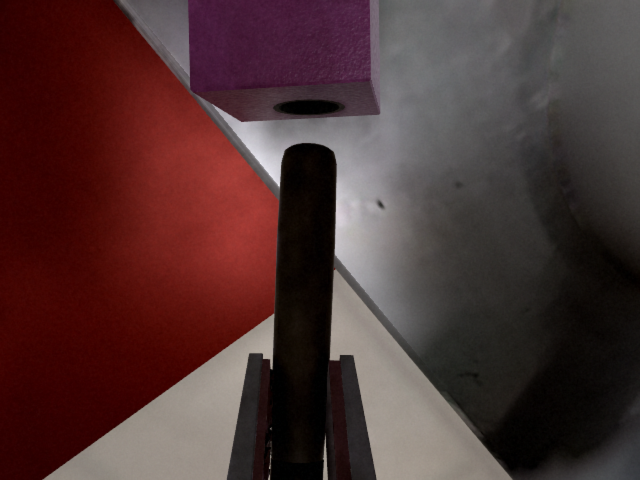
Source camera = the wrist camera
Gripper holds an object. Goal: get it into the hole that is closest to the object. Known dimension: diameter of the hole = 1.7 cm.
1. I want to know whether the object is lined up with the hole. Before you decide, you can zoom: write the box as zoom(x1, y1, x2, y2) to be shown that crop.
zoom(190, 40, 490, 340)
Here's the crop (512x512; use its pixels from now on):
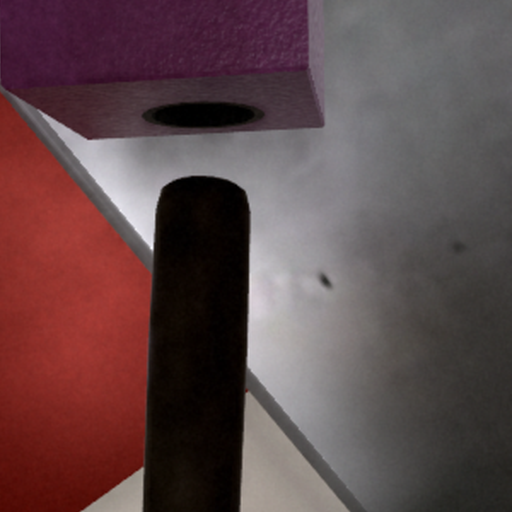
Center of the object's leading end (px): [204, 187]
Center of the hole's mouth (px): [203, 115]
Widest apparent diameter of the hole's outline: 104 px
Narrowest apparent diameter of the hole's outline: 23 px
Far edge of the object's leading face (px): [203, 201]
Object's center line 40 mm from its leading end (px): [194, 424]
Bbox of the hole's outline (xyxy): [151, 103, 255, 126]
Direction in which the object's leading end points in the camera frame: [0.03, -0.98, 0.17]
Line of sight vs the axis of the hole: 78°
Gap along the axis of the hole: 0.0114 m
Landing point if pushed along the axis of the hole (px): [202, 120]

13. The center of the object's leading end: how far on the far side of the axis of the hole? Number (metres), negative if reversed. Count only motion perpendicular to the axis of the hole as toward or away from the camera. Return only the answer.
0.0033

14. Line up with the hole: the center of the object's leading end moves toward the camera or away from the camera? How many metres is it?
Toward, 0.0033 m

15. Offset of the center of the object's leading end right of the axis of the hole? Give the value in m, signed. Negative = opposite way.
-0.0001

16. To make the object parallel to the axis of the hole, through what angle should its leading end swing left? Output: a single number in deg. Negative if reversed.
3

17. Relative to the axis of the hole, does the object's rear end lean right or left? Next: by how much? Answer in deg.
Left, 3°

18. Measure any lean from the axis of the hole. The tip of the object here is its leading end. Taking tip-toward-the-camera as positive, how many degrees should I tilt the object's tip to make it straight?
11 degrees

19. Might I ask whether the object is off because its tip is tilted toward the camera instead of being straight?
No
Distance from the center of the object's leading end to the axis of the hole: 0.0033 m
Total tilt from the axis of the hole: 12°
